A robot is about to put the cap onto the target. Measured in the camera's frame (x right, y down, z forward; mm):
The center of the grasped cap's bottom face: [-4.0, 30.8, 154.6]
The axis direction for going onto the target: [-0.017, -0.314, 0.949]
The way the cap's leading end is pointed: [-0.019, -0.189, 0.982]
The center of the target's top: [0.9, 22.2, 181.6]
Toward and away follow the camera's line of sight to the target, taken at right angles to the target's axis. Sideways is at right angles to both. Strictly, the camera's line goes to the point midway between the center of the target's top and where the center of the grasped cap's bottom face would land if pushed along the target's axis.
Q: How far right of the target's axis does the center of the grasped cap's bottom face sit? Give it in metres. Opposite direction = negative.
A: -0.005

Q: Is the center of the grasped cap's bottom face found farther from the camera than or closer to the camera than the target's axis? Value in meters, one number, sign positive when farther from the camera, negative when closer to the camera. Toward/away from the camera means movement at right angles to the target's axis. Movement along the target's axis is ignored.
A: 0.000

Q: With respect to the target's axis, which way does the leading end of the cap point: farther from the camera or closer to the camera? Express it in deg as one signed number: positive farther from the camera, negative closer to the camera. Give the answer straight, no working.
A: 7
